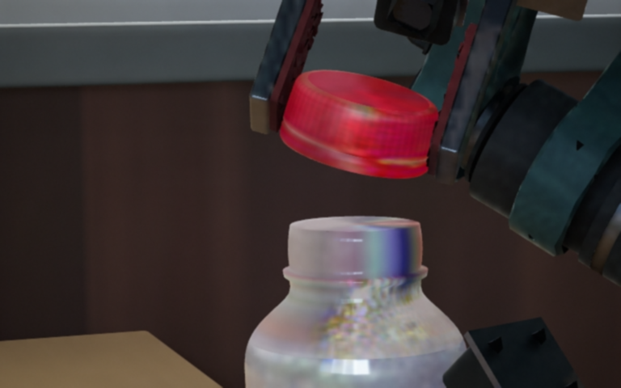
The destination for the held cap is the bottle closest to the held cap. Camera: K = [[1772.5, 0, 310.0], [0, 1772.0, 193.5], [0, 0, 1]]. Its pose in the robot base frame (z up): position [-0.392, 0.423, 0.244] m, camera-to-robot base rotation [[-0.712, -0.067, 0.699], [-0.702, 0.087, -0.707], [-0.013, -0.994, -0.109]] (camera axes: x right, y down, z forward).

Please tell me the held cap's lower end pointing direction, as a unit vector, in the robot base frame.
[0.30, 0.03, -0.95]

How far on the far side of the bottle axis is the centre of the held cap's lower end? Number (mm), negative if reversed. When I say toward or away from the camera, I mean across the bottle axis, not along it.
-5.0

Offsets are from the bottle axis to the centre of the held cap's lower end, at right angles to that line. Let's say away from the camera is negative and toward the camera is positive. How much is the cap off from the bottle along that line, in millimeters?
+5.0 mm

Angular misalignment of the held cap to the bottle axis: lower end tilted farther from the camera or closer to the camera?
Farther

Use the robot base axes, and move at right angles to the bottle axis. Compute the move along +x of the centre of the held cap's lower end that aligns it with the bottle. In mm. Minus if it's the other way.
3.4

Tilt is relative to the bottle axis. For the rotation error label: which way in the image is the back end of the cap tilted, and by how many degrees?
Right, 14°

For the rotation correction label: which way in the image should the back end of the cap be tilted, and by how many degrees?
Left, 14°
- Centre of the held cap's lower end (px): [353, 151]
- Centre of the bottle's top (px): [354, 224]
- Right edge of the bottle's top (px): [421, 223]
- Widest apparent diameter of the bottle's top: 132 px
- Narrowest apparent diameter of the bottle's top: 17 px
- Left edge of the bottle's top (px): [288, 224]
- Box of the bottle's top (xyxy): [288, 216, 420, 232]
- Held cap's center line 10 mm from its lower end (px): [362, 116]
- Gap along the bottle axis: 20.3 mm
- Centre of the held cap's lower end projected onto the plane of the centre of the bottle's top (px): [354, 226]
